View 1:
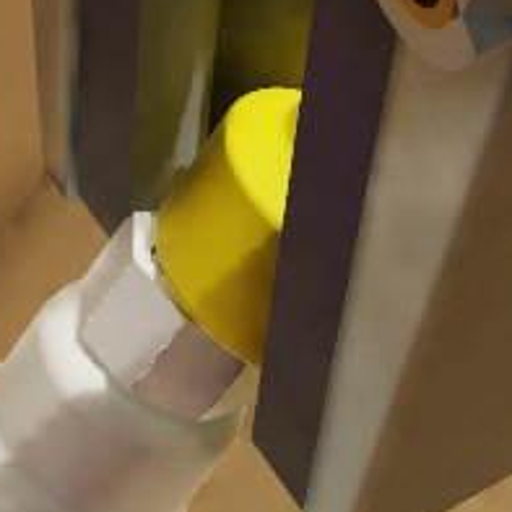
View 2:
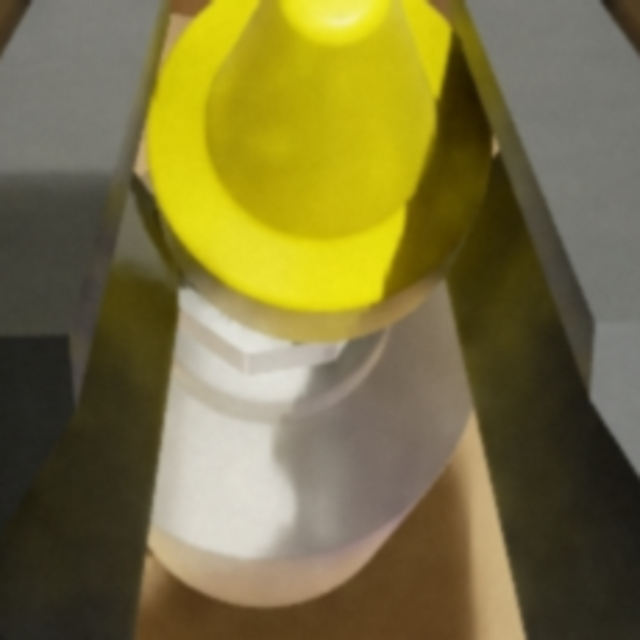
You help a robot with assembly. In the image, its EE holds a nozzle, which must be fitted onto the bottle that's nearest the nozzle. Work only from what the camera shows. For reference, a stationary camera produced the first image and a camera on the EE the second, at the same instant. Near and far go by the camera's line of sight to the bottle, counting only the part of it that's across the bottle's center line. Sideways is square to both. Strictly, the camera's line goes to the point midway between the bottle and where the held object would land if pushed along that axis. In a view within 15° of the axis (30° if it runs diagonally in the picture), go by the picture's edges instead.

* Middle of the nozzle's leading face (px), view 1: [267, 290]
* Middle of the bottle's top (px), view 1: [219, 270]
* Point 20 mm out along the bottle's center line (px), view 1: [367, 73]
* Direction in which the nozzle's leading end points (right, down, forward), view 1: [-0.53, 0.62, 0.58]
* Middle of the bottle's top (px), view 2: [272, 234]
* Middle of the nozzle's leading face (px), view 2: [314, 188]
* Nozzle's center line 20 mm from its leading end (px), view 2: [325, 84]
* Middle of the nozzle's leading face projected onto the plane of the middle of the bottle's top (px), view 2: [314, 190]
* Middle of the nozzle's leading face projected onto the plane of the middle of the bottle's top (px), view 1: [263, 295]

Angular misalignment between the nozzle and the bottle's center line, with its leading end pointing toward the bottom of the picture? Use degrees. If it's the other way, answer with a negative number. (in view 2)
0

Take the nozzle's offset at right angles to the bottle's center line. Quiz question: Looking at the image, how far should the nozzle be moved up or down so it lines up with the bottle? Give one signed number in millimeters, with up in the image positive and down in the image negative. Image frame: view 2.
-2.8 mm

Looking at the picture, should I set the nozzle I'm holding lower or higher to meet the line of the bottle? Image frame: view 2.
lower

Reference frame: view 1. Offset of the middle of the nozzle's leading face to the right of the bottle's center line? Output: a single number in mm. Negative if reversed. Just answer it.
3.7

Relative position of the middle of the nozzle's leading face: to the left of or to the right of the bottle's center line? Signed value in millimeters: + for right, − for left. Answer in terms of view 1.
3.7
